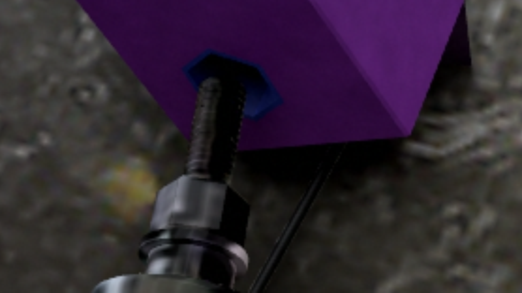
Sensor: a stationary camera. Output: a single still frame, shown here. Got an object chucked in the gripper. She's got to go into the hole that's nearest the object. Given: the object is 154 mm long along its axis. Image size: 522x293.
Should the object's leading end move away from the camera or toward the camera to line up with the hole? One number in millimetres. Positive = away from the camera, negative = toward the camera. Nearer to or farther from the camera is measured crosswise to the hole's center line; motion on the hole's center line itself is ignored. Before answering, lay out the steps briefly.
Leading end at (223, 84), hole at (232, 85)
Gap along the axis ≈ 2.1 mm
Pushed straight in, it lands at (228, 74)
Its miss has a component of 8.0 px toward the camera
Scale that way ≈ 3.61 px/mm
Offset = 8.0 / 3.61 = 2.2 mm
Answer: 2.2

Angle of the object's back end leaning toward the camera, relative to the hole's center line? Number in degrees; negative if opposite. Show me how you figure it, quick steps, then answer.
If it were straight, the object would be seen about 56° from end-on
It's seen about 62° from end-on
Its back end leans 62 - 56 = 6° away from the camera, so its leading end points toward the camera
Answer: -6

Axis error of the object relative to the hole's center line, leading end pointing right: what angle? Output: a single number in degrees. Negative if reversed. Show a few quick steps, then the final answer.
Leading end at (223, 84)
30 mm back along its center line: (192, 260)
If it were straight, that would be at (151, 237)
The difference has a component of 47.3 px right
At about 6.75 px/mm, that's 47.3 / 6.75 = 7.0 mm
Its back end leans asin(7.0 / 30) = 13° that way, so its leading end points left
Answer: -13
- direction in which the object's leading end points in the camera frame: [0.14, -0.86, 0.50]
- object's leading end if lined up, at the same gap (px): (227, 95)
